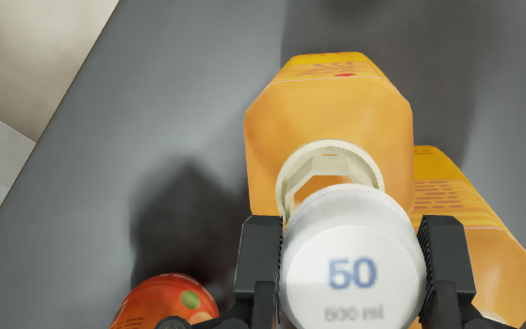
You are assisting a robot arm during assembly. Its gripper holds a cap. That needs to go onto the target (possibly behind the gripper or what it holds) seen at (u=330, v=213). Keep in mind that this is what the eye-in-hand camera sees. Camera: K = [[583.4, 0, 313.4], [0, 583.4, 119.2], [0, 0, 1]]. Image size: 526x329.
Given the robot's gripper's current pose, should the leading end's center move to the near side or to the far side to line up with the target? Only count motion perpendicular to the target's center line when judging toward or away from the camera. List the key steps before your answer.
Leading end at (348, 246), target at (330, 213)
Gap along the axis ≈ 19.2 mm
Pushed straight on, it lands at (346, 219)
Its miss has a component of 6.2 px to the far side
Scale that way ≈ 3.47 px/mm
Offset = 6.2 / 3.47 = 1.8 mm
Final answer: near side
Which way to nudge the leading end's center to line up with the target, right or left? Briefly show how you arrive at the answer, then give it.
Leading end at (348, 246), target at (330, 213)
Gap along the axis ≈ 19.2 mm
Pushed straight on, it lands at (346, 219)
Its miss has a component of 16.4 px right
Scale that way ≈ 3.64 px/mm
Offset = 16.4 / 3.64 = 4.5 mm
Final answer: left
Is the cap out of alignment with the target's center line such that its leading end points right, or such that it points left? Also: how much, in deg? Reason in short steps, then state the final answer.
Leading end at (348, 246)
20 mm back along its center line: (352, 285)
If it were straight, that would be at (351, 284)
The difference has a component of 0.3 px right
At about 4.78 px/mm, that's 0.3 / 4.78 = 0.1 mm
Its rear end leans asin(0.1 / 20) = 0° that way
Final answer: 0°
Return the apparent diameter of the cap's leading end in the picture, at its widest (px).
133
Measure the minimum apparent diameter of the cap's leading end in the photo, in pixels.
124
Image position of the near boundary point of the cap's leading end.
(346, 183)
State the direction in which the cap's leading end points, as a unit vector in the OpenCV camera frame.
[0.02, -0.19, 0.98]
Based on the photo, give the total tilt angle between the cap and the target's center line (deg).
1
